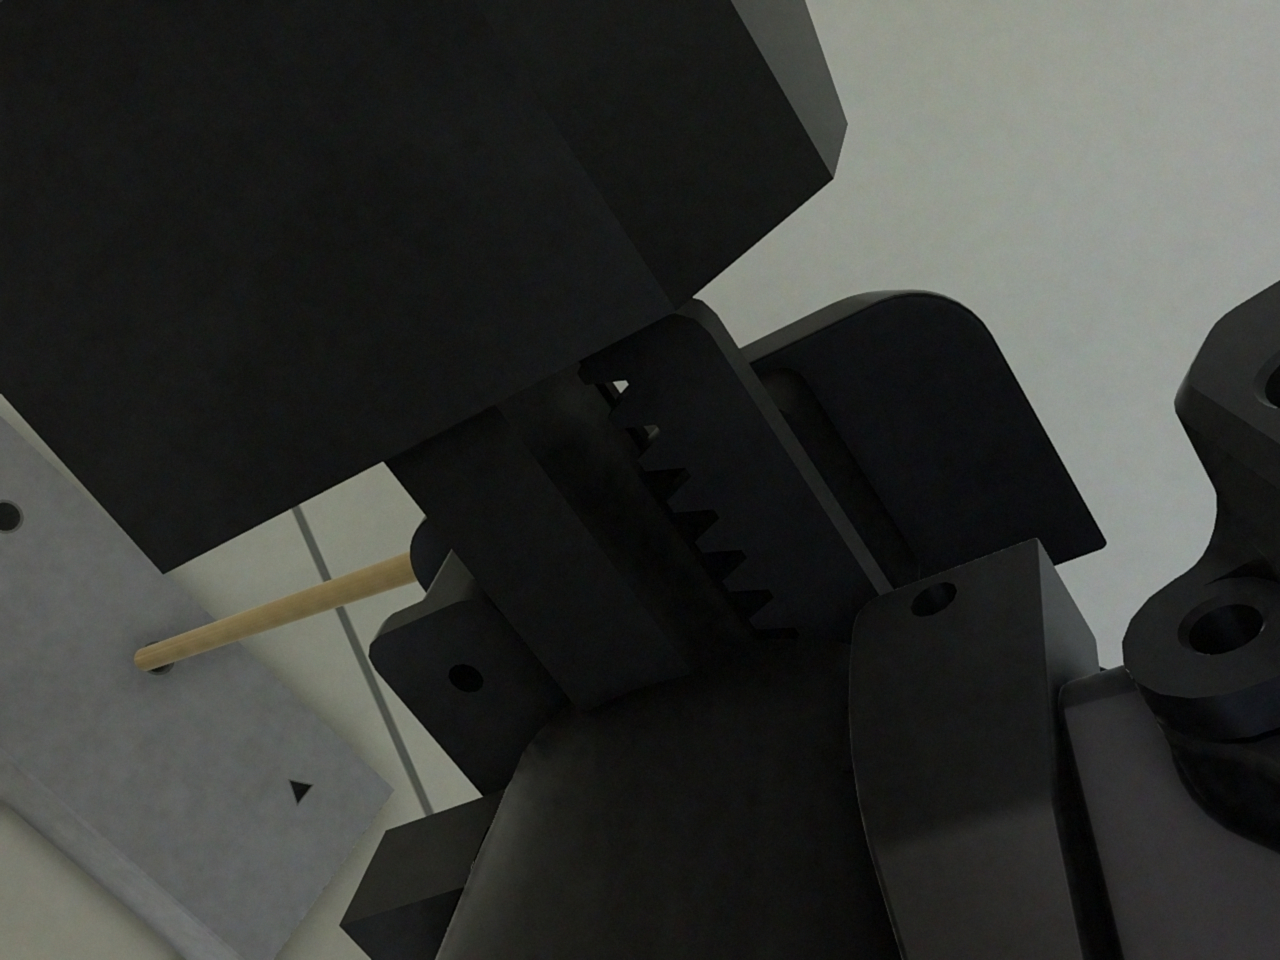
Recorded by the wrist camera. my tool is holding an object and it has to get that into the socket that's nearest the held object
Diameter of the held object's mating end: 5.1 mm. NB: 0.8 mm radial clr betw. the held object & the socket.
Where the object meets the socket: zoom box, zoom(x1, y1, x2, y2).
zoom(10, 590, 200, 780)
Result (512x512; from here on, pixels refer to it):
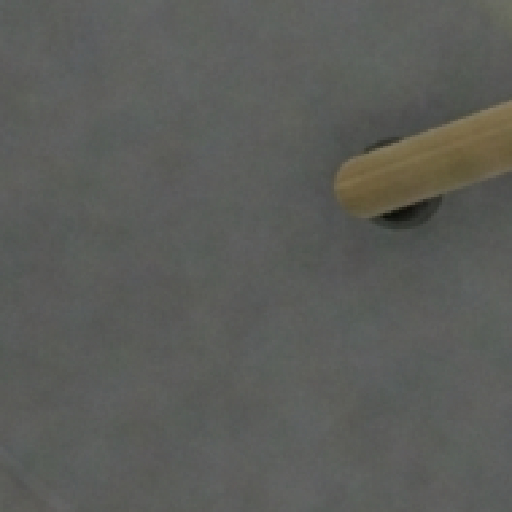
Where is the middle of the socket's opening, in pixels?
x=397, y=183
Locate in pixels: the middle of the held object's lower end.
x=358, y=189
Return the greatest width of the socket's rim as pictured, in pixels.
78 px
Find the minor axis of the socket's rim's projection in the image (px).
75 px
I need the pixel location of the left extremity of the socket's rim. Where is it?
x=359, y=176
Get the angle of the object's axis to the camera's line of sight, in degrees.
33 degrees
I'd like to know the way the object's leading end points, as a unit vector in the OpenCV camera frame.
[-0.77, 0.27, 0.58]
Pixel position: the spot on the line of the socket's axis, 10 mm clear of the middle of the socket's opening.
x=442, y=156
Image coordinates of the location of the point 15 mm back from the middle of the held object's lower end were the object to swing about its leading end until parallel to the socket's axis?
x=426, y=146
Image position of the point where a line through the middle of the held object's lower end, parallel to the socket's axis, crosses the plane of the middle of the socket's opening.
x=316, y=215
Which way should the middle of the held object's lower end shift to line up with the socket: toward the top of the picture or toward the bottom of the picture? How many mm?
Up, 3.9 mm
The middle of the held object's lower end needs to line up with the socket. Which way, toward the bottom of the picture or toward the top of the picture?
Up
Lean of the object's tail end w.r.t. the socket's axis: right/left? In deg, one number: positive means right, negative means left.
11
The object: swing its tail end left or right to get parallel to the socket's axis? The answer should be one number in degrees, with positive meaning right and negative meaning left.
-11
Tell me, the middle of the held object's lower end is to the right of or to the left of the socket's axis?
Left
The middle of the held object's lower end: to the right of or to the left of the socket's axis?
Left
